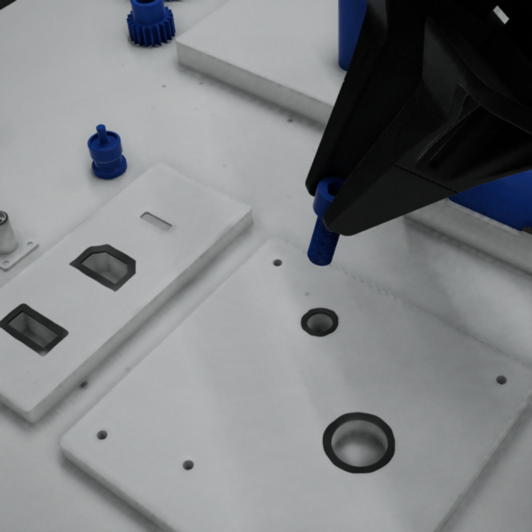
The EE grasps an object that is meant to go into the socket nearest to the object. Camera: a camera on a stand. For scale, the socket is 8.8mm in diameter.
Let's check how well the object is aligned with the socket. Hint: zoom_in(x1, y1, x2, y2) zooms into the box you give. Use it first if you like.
zoom_in(220, 190, 400, 370)
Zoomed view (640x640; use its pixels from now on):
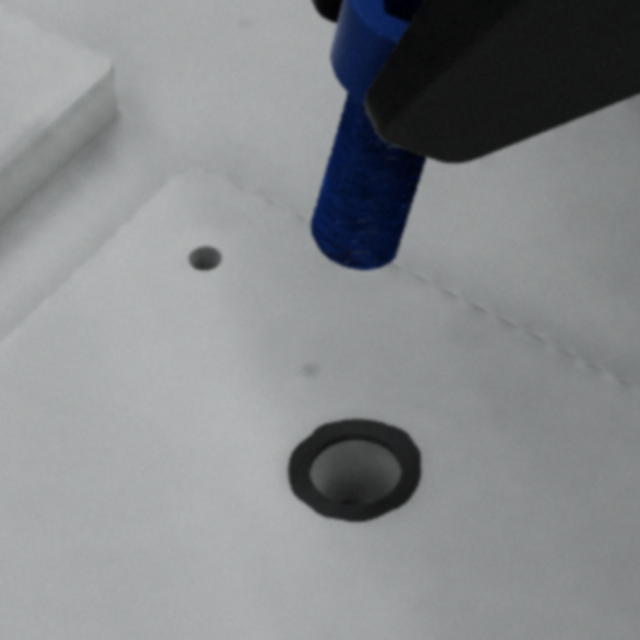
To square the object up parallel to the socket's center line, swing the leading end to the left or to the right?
Right
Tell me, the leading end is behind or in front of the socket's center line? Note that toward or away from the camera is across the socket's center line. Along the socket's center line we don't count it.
Behind
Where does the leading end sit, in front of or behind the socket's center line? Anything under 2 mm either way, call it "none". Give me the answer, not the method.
Behind
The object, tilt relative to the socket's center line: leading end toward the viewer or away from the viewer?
Toward
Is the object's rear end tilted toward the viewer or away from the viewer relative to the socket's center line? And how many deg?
Away, 2°
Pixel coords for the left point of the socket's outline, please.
[309, 470]
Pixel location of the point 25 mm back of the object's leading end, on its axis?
[411, 29]
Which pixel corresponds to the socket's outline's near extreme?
[356, 505]
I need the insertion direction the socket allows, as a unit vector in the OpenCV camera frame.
[0.06, 0.68, 0.73]
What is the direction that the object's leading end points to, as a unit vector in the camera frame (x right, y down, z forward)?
[-0.16, 0.70, 0.69]
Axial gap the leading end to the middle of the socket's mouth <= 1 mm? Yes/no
No
